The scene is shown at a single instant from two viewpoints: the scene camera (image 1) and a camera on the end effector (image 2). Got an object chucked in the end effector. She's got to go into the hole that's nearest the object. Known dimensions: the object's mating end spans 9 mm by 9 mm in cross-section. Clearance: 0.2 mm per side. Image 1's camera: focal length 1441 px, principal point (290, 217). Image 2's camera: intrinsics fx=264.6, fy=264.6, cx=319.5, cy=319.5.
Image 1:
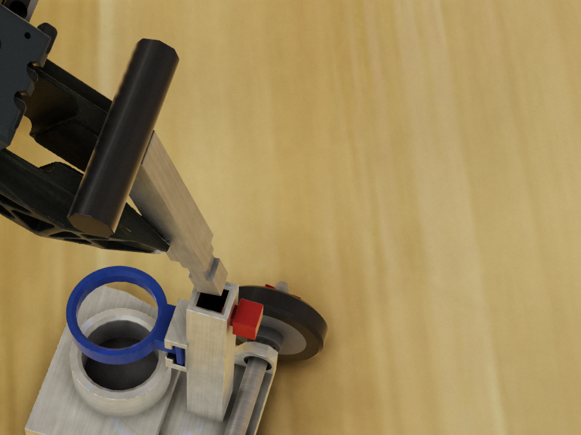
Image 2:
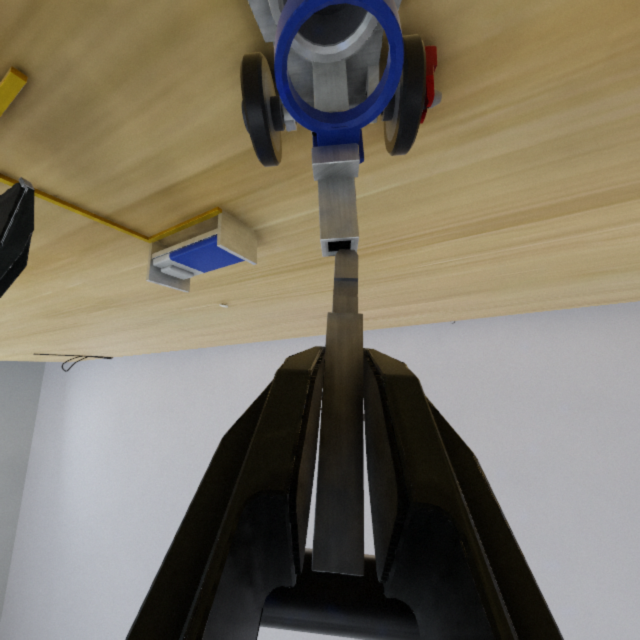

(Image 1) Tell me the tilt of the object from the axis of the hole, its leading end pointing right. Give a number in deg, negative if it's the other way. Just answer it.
16
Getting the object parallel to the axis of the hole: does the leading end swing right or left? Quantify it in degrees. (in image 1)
16 deg left
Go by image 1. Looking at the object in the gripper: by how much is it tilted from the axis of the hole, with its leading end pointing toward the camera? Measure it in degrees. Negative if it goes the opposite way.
-1
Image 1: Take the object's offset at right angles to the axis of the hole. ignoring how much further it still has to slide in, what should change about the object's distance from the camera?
make it closer
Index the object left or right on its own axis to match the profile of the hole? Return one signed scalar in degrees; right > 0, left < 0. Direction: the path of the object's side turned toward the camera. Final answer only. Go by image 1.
1
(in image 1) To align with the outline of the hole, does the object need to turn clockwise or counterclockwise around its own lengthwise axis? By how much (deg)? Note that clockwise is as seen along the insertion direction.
1 deg counterclockwise
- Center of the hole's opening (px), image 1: (212, 296)
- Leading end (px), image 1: (215, 286)
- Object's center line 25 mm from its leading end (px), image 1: (196, 254)
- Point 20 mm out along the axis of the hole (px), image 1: (213, 270)
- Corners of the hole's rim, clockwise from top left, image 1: (203, 280), (230, 288), (222, 313), (194, 305)
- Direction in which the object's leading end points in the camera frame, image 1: [0.21, 0.47, 0.86]
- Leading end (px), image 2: (346, 254)
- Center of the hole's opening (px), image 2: (339, 247)
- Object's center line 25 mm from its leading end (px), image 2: (344, 307)
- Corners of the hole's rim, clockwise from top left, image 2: (326, 242), (352, 240), (351, 252), (327, 254)
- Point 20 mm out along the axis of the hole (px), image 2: (342, 294)
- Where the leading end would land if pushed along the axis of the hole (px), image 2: (346, 247)
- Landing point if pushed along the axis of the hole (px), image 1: (215, 290)
